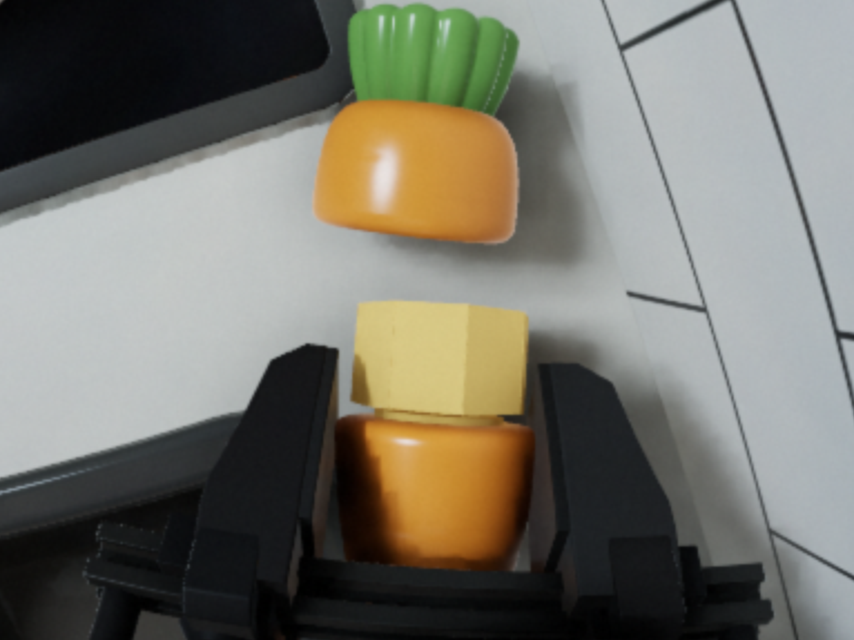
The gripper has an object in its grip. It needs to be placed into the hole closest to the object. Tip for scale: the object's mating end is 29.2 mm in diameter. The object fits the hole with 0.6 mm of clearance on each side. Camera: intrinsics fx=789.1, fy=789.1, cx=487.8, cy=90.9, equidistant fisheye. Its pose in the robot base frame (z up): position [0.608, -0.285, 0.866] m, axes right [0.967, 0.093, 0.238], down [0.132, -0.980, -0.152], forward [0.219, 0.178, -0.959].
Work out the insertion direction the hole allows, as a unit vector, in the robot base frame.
[0.00, 1.00, 0.02]

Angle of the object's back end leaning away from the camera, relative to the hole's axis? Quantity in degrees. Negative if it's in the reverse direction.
-12

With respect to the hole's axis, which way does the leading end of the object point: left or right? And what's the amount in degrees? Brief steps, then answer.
Leading end at (445, 311)
30 mm back along its center line: (434, 476)
If it were straight, that would be at (429, 468)
The difference has a component of 4.9 px right
At about 5.6 px/mm, that's 4.9 / 5.6 = 0.9 mm
Its back end leans asin(0.9 / 30) = 2° that way, so its leading end points left
=> left, 2°

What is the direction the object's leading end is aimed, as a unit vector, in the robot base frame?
[0.01, 0.98, -0.19]

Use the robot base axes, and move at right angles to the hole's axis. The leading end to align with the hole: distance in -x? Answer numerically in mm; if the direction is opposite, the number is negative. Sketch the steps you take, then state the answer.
Move right ≈ -7.5 mm, along [0.99, -0.01, 0.17]
Move away from the camera ≈ 0.8 mm, along [0.17, 0.02, -0.99]
x: -7.5 × 0.99 + 0.8 × 0.17 = -7.3 mm
=> 7.3
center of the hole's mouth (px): (411, 233)
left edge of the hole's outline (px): (326, 223)
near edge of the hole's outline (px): (408, 236)
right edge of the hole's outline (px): (496, 242)
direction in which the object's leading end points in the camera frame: [0.05, -0.93, 0.36]
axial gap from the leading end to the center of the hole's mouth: 13.2 mm
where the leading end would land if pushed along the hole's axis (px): (452, 238)
